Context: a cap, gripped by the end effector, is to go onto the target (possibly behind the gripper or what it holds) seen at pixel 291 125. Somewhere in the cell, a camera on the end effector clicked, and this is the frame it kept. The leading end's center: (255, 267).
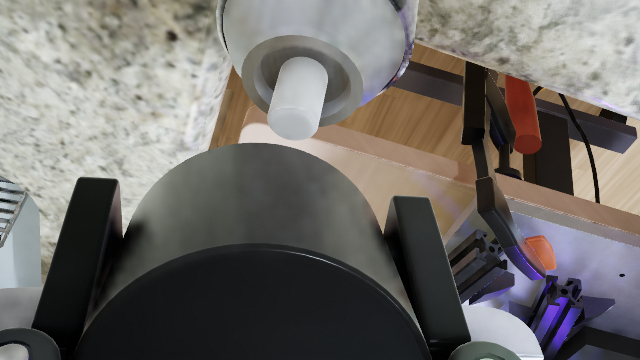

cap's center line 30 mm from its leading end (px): (254, 350)
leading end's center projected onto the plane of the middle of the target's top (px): (290, 125)
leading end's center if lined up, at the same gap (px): (256, 267)
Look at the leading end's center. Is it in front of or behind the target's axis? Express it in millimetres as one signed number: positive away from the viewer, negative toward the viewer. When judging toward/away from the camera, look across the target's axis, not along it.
+0.1
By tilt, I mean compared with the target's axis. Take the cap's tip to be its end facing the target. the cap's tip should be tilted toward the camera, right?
yes
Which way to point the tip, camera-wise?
Toward the camera.
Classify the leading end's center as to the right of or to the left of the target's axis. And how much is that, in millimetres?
left, 0.2 mm
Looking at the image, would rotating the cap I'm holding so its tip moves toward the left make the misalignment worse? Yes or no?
Yes
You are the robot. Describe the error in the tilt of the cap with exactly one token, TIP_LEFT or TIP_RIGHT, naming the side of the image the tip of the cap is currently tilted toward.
TIP_LEFT
